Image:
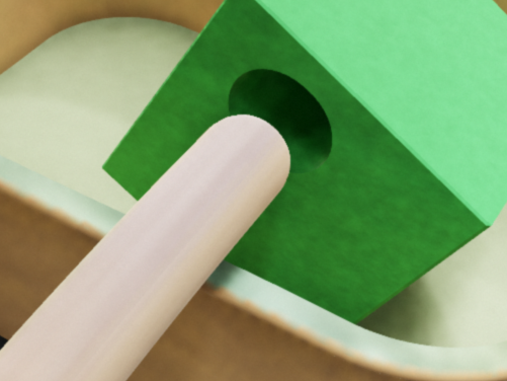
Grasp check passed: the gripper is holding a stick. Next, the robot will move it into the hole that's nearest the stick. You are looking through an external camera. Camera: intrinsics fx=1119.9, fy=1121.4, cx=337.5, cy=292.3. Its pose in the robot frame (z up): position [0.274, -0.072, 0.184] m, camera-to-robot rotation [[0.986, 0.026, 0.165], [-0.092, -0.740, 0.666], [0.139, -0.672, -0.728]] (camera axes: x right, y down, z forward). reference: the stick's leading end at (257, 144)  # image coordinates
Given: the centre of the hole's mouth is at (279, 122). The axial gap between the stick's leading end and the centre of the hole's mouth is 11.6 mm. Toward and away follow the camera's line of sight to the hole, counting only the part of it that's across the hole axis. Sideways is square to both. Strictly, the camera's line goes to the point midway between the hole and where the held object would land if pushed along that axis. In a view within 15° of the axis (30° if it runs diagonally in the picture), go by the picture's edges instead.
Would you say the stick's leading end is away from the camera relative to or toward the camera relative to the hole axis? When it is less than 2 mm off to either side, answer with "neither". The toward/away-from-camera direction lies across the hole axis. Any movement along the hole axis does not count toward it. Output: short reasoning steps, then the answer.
Leading end at (257, 144), hole at (279, 122)
Gap along the axis ≈ 11.6 mm
Pushed straight in, it lands at (291, 109)
Its miss has a component of 18.2 px toward the camera
Scale that way ≈ 4.14 px/mm
Offset = 18.2 / 4.14 = 4.4 mm
Final answer: Toward
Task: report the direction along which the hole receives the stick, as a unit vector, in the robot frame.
[0.54, 0.84, 0.00]
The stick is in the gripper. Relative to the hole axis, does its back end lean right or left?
Right
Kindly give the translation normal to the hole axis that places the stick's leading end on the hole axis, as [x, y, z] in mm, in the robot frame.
[-1.7, 1.1, -3.9]
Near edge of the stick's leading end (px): (278, 123)
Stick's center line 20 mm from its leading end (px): (200, 213)
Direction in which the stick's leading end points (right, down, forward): [0.39, -0.61, 0.69]
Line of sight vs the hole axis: 45°
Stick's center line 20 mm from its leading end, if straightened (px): (192, 213)
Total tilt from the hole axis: 5°
